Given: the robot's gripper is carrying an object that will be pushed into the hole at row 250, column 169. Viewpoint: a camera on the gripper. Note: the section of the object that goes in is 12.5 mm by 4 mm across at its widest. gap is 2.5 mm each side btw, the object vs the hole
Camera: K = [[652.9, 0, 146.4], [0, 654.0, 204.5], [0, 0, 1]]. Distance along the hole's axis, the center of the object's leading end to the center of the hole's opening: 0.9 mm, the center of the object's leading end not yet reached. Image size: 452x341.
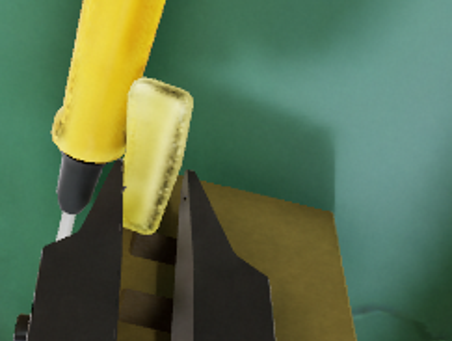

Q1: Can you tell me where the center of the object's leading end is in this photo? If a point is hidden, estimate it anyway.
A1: (132, 226)
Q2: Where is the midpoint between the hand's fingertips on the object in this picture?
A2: (154, 174)
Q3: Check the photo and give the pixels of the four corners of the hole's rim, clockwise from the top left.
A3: (133, 227), (209, 245), (207, 273), (127, 254)
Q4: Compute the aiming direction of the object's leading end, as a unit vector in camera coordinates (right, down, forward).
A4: [-0.21, 0.76, 0.61]
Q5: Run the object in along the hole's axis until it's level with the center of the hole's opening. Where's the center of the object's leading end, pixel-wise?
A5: (131, 228)
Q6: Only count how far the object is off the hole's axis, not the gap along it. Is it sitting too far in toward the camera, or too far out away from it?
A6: Too far out away from it
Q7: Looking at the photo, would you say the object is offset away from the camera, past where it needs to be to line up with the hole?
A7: Yes
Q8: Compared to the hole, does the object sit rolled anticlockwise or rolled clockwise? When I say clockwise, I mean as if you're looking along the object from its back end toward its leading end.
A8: clockwise
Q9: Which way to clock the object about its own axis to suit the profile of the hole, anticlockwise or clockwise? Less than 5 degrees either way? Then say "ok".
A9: anticlockwise
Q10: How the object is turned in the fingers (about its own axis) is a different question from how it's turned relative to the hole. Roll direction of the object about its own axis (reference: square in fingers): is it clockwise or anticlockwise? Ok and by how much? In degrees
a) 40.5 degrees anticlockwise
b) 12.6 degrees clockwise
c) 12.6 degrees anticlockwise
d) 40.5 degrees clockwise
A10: b
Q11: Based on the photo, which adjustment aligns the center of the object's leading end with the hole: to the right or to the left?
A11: right
